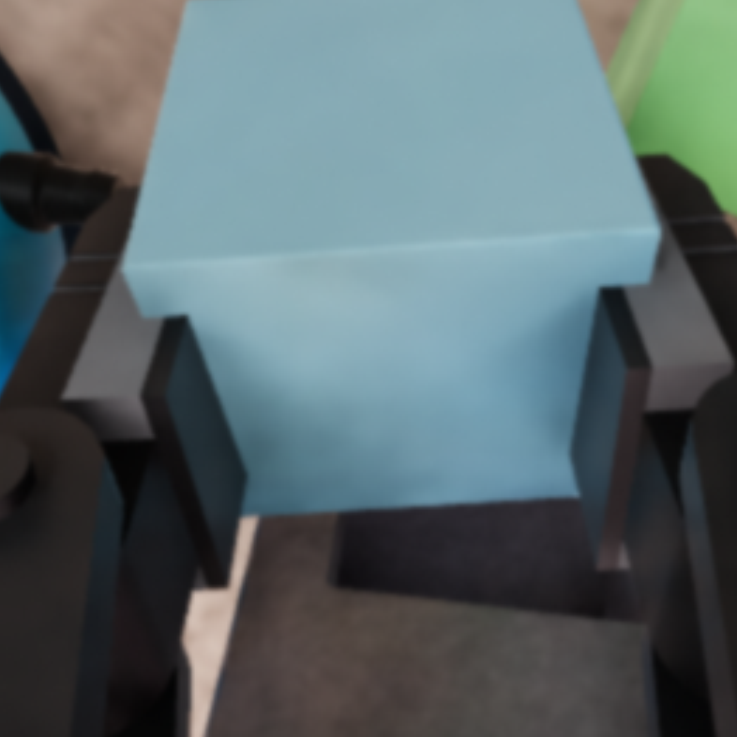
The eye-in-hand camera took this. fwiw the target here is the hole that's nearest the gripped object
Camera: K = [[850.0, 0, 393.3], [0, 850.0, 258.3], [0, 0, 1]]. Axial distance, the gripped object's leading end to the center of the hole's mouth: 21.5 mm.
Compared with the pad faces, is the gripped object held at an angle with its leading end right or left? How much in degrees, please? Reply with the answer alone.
0 deg
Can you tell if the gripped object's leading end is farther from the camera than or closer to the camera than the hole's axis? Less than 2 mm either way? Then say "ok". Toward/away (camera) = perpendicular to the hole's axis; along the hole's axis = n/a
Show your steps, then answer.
Leading end at (406, 361), hole at (492, 473)
Gap along the axis ≈ 21.5 mm
Pushed straight in, it lands at (392, 485)
Its miss has a component of 30.7 px closer to the camera
Scale that way ≈ 6.43 px/mm
Offset = 30.7 / 6.43 = 4.8 mm
Final answer: Closer
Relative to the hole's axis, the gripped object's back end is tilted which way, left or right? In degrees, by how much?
Left, 5 deg
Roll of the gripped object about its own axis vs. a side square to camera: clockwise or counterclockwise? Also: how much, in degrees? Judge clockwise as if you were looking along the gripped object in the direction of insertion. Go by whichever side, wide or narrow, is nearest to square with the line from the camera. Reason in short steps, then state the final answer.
Across its leading end, its midline runs from (245, 371) to (568, 350)
Square to the camera, that would run from (245, 372) to (568, 350)
So it's rolled about 0°
Final answer: 0 deg
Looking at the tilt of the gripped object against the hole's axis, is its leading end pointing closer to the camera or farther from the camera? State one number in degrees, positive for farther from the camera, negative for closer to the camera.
+11
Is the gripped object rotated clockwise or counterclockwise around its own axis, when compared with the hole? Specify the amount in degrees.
Counterclockwise, 7 deg
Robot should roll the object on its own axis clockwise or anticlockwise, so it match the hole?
clockwise
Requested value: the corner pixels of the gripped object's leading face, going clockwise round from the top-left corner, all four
(256, 256), (542, 237), (600, 496), (231, 519)
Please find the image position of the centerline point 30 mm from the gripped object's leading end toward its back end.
(391, 148)
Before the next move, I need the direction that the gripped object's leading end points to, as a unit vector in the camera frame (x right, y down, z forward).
[0.05, 0.67, 0.74]
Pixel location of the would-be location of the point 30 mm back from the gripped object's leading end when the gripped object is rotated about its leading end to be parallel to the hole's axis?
(434, 115)
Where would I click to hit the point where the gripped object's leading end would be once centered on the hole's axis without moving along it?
(520, 351)
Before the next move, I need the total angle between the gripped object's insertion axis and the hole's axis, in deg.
12 deg
